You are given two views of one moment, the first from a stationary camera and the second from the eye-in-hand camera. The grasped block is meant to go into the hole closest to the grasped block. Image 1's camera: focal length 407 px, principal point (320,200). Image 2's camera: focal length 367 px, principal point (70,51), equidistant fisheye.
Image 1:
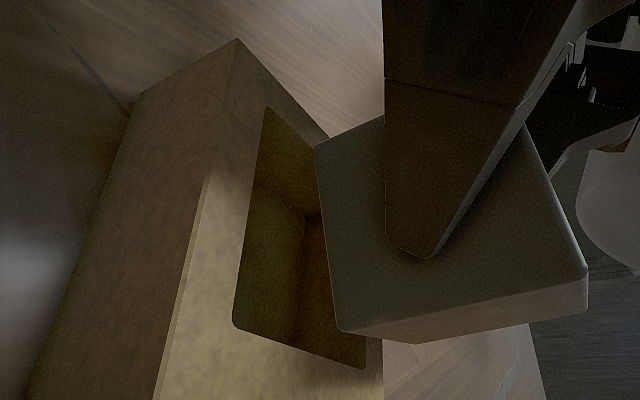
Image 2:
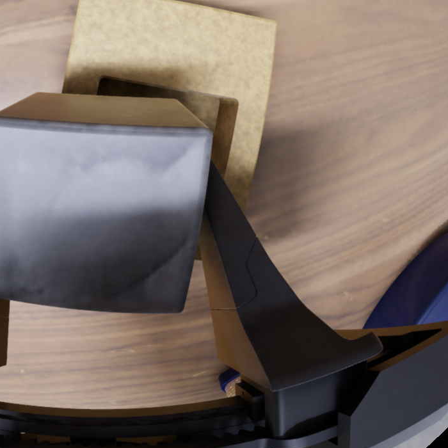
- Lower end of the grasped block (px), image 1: (364,252)
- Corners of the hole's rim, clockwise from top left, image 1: (265,102), (365,201), (365,371), (229,326)

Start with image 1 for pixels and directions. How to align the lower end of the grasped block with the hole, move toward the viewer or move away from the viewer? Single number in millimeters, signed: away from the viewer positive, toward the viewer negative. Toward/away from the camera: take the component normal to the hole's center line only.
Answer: -20.9

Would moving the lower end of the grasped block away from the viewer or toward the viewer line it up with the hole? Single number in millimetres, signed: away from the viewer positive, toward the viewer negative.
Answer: -20.9

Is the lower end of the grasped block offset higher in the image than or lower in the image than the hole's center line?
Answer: Lower

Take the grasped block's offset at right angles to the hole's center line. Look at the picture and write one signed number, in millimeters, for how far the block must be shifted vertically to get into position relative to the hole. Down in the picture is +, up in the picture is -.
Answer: -4.8 mm
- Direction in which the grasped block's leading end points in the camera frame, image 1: [-0.85, 0.33, 0.41]
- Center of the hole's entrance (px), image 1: (318,244)

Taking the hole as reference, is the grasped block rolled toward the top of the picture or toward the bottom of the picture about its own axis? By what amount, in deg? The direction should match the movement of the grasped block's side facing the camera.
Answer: Down, 8°

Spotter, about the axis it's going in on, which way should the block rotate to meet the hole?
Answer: Clockwise

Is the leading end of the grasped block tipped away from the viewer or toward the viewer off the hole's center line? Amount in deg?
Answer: Toward, 3°

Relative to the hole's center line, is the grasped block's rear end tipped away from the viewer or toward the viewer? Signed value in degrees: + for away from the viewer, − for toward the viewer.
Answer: 3
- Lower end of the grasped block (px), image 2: (102,165)
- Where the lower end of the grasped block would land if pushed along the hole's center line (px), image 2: (102,163)
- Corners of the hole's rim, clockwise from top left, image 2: (98,74), (239,98), (209,235), (70,215)
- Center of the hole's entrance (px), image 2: (157,159)

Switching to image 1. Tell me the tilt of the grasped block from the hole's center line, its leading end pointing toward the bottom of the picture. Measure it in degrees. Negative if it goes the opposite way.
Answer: 6

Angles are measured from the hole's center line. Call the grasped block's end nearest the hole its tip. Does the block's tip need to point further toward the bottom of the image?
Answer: No
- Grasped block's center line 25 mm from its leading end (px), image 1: (441,228)
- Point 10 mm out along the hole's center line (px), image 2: (160,164)
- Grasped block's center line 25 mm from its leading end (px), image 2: (98,189)
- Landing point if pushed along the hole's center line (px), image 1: (354,254)

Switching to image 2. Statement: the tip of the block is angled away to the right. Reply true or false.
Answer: true

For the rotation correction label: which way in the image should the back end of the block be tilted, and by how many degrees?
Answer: Right, 2°

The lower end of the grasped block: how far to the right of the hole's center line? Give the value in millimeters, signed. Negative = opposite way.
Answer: -21.4

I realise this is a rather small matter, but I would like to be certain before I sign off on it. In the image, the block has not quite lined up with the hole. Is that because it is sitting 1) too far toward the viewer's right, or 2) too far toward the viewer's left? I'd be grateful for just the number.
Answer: 2

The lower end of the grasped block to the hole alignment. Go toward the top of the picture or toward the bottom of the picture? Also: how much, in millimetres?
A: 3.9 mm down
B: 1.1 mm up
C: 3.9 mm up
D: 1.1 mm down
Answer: B

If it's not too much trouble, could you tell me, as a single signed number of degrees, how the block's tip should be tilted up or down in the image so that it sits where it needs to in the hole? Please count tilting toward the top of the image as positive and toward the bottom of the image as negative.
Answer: -7°

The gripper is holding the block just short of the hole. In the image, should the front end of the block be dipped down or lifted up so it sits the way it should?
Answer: down
